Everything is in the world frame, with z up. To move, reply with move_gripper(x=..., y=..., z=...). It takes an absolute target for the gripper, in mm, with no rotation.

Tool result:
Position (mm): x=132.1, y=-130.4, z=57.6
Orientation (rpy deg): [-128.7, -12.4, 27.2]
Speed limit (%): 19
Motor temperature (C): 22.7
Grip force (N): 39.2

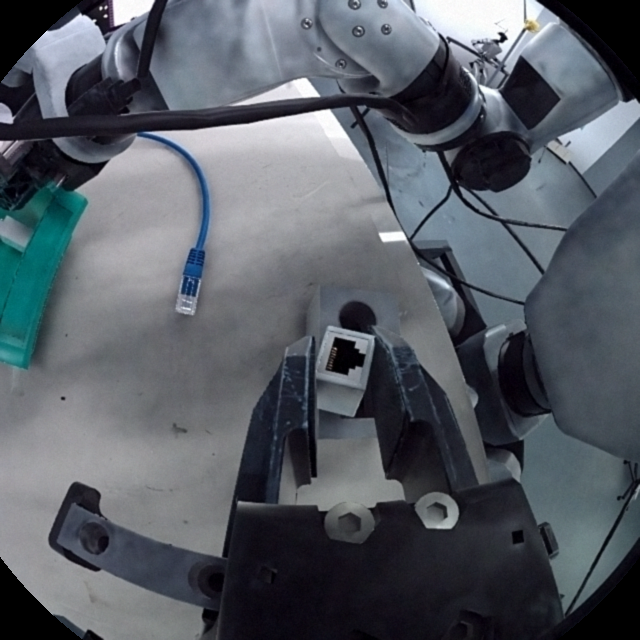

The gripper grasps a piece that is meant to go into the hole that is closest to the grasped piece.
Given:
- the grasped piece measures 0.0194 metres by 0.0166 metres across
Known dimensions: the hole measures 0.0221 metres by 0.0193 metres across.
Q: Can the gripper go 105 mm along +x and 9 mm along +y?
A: move_gripper(x=237.1, y=-121.4, z=57.6)
